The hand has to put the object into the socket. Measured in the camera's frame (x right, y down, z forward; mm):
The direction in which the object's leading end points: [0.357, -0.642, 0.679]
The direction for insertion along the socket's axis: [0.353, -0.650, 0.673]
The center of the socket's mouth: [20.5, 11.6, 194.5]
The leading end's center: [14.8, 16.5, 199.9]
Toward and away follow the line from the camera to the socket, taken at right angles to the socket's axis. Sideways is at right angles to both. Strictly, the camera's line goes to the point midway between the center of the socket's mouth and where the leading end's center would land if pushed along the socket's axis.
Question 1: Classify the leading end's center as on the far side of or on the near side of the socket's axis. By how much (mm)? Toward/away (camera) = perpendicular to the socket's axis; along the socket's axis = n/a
Far side, 8.2 mm
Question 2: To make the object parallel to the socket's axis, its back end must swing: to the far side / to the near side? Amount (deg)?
0°
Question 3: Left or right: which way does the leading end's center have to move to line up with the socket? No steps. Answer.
Right
